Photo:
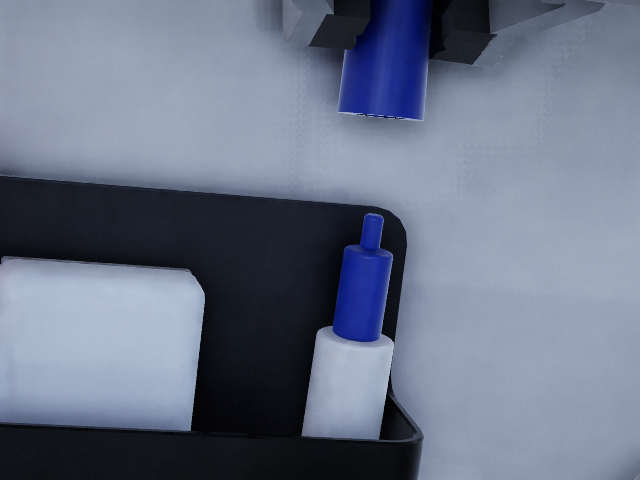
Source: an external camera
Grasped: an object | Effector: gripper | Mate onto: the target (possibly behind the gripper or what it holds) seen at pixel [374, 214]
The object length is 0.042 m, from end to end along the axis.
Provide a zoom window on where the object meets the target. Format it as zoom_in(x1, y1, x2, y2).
zoom_in(200, 0, 490, 290)
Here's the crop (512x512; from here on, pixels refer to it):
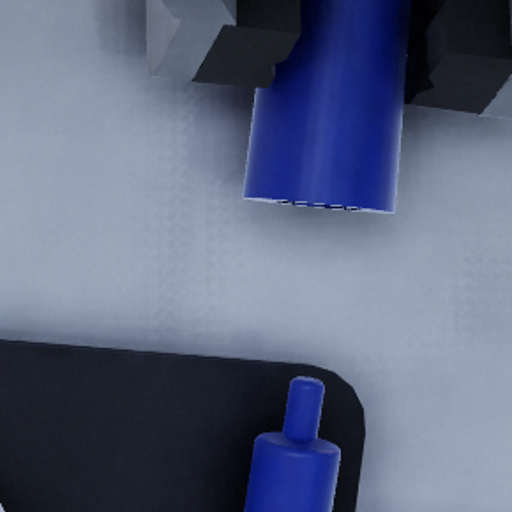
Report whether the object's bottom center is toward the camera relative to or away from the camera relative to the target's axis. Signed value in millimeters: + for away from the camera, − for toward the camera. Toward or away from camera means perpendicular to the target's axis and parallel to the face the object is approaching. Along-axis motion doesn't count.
-0.4
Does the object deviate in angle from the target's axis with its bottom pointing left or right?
Right
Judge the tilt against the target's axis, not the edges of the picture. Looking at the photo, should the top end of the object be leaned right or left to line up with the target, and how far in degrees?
Right, 2°
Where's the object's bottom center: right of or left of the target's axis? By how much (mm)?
1.6 mm left
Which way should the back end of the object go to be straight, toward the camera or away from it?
Toward the camera, by 8°.
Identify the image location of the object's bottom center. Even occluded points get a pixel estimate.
[318, 205]
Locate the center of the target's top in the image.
[308, 379]
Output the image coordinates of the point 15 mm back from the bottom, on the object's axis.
[330, 84]
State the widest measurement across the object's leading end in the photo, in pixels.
153
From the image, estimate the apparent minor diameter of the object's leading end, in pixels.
5
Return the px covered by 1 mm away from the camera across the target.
1.4
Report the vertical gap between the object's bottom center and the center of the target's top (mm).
21.8
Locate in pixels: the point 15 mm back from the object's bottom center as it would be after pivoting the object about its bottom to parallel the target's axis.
[334, 84]
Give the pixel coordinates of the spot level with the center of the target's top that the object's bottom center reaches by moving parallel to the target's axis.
[295, 378]
